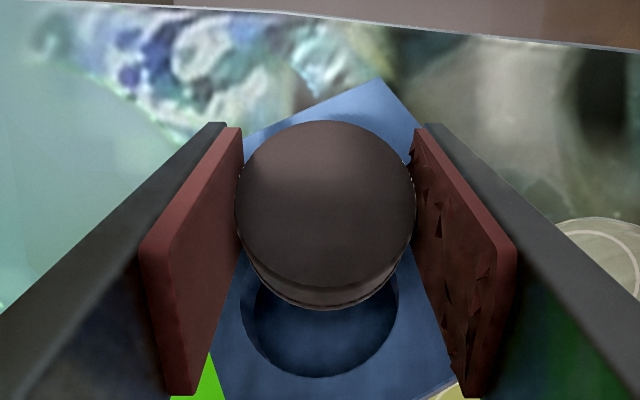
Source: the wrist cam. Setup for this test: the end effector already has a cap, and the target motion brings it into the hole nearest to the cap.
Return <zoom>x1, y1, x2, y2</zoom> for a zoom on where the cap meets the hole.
<zoom>110, 10, 500, 400</zoom>
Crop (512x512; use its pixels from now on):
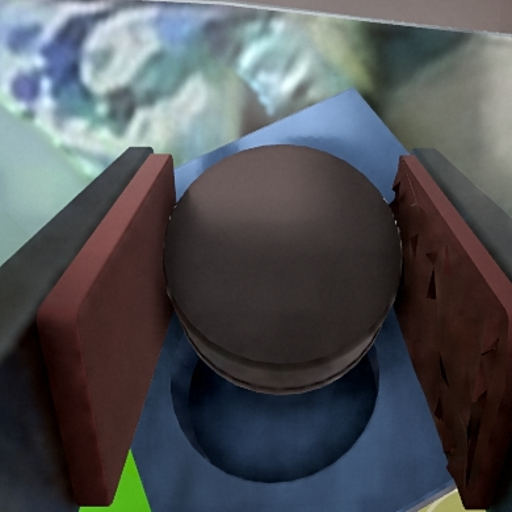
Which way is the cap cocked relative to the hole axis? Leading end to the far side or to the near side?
Far side
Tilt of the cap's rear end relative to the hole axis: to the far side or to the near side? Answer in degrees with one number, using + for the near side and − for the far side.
9
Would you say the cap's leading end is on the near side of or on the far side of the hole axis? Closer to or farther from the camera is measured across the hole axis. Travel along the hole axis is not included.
Far side
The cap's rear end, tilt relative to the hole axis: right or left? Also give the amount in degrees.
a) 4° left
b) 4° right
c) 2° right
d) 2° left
b
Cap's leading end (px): x=281, y=290
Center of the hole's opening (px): x=273, y=370
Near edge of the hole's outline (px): x=303, y=478
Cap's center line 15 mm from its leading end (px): x=282, y=257
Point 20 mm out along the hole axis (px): x=255, y=323
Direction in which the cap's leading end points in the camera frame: [0.00, 0.38, 0.93]
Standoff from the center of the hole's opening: 6.3 mm
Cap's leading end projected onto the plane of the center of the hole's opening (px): x=285, y=306
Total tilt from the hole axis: 10°
